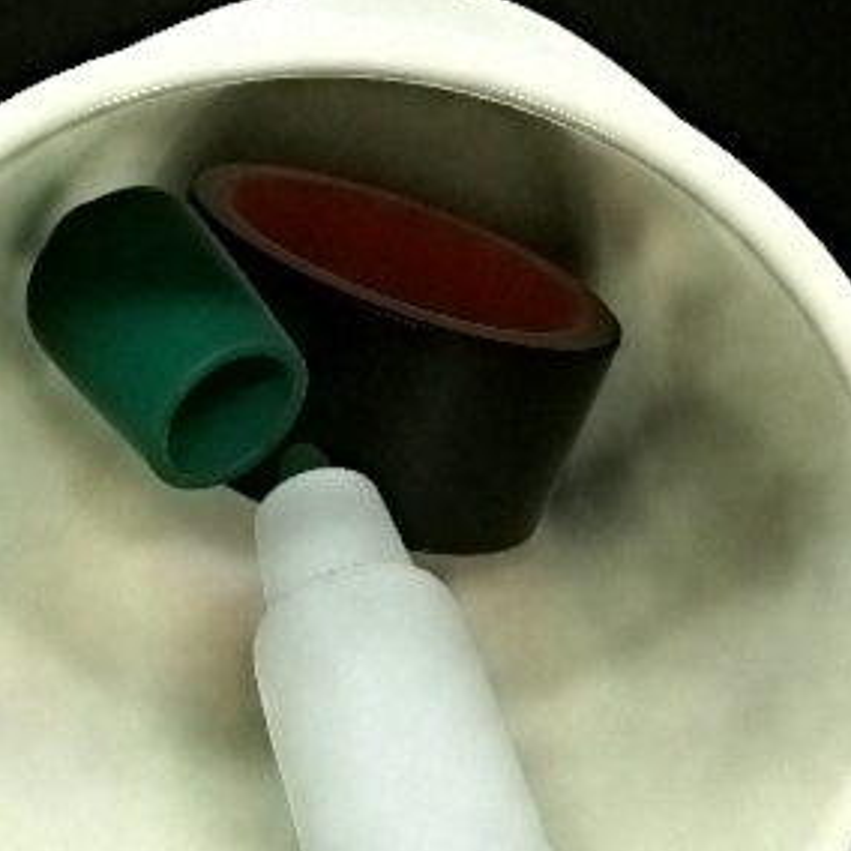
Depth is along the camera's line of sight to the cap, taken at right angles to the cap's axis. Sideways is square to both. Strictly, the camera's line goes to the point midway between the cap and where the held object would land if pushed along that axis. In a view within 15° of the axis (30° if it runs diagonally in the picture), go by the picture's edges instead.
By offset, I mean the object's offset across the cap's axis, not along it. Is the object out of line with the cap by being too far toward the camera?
No

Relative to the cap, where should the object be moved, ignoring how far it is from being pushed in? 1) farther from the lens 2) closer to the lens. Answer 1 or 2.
2

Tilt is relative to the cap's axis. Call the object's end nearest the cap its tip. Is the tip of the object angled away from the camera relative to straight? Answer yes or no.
yes

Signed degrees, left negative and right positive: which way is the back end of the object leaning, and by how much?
-15°

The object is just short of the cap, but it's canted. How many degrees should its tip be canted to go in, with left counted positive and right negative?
+15°

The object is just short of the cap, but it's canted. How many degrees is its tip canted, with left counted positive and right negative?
-15°

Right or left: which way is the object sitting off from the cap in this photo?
right

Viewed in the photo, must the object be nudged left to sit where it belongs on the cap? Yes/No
Yes

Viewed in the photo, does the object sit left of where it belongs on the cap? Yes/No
No
